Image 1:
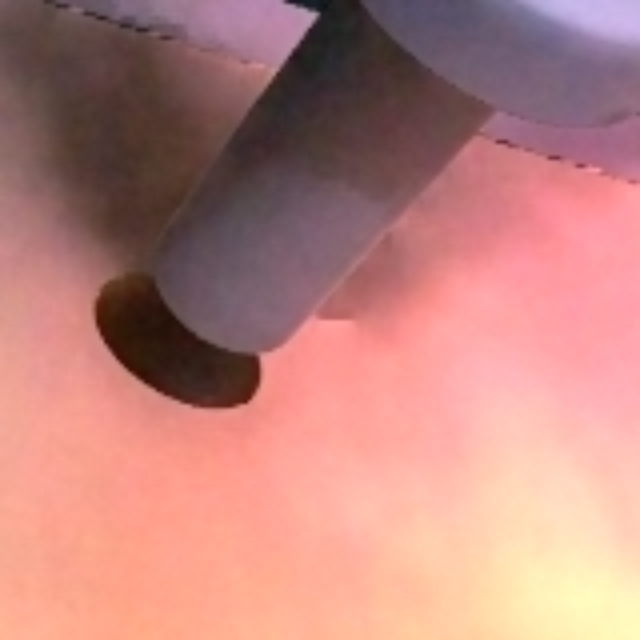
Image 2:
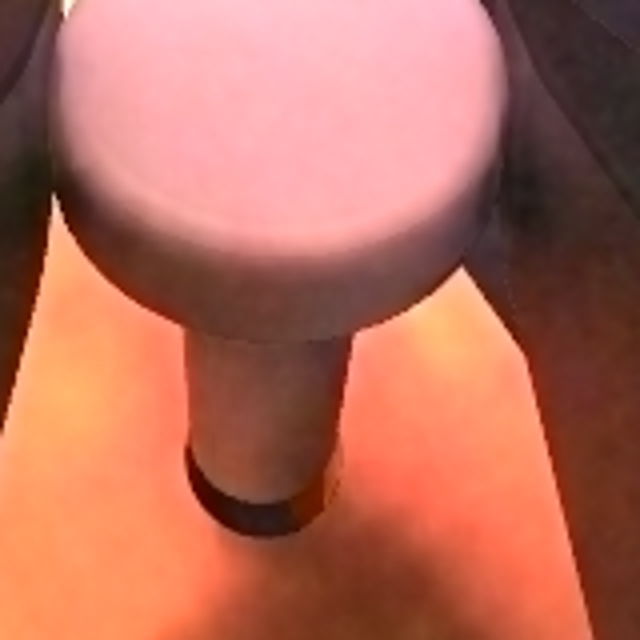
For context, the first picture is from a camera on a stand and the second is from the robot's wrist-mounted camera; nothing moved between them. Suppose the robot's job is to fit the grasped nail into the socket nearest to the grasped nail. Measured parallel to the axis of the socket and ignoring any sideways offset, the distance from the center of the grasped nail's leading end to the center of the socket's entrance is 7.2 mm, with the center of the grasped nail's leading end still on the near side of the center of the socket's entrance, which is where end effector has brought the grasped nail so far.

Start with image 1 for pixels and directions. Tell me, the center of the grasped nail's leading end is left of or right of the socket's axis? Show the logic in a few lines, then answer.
Leading end at (224, 287), socket at (178, 340)
Gap along the axis ≈ 7.2 mm
Pushed straight in, it lands at (187, 345)
Its miss has a component of 9.5 px right
Scale that way ≈ 11.75 px/mm
Offset = 9.5 / 11.75 = 0.8 mm
Answer: right

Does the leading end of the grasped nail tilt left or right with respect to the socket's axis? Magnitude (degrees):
left, 4 degrees

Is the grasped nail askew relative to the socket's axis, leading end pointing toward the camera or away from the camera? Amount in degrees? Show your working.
If it were straight, the grasped nail would be seen about 56° from end-on
It's seen about 47° from end-on
Its rear end leans 56 - 47 = 9° toward the camera, so its leading end points away from the camera
Answer: away, 9 degrees

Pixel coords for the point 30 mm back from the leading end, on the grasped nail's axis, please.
(398, 73)

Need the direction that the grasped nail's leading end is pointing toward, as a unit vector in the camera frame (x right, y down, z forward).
[-0.55, 0.51, 0.66]

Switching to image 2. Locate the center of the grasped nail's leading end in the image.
(263, 432)

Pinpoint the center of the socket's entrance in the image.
(263, 454)

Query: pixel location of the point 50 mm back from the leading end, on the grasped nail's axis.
(279, 102)

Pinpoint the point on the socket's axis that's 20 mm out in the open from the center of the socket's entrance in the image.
(287, 385)

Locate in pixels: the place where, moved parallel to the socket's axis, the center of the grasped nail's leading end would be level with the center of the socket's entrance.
(255, 455)

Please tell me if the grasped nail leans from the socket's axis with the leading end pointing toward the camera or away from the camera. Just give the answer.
toward
